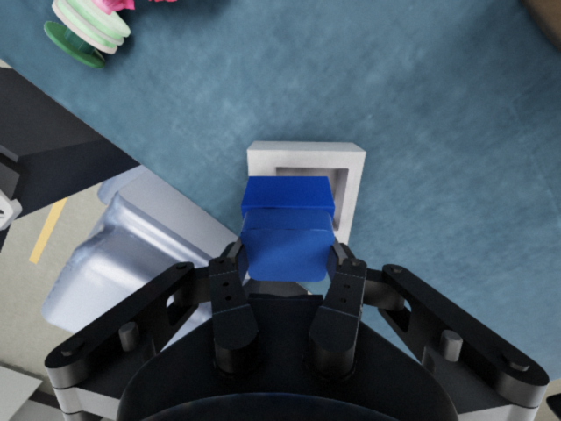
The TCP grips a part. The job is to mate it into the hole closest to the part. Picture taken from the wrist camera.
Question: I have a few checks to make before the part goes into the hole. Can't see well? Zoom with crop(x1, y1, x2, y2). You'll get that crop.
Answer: crop(170, 80, 400, 310)
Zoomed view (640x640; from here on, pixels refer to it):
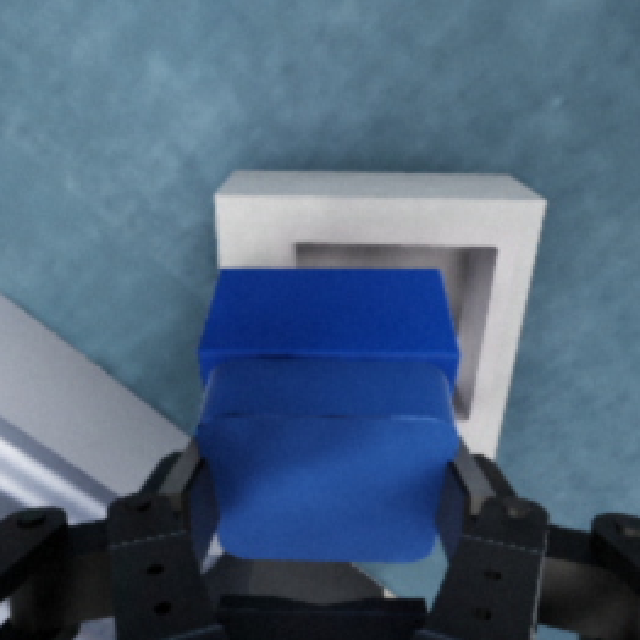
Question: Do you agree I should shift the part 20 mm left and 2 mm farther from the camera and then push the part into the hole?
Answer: Not yet. That move goes the wrong way. Tilt the part's tail end 13° closer to the camera, pivoting on its leading end. Shift the part 20 mm right and 2 mm farther from the camera. Then guide it straight in.
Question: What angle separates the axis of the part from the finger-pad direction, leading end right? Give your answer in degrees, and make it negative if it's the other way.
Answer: 0
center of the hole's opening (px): (386, 338)
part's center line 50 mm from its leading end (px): (325, 475)
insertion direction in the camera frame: [0.04, -0.47, 0.88]
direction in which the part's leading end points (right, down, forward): [0.04, -0.66, 0.75]
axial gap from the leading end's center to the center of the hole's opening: 12 mm
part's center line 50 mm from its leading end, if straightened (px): (327, 443)
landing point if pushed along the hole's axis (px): (328, 337)
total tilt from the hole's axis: 13°
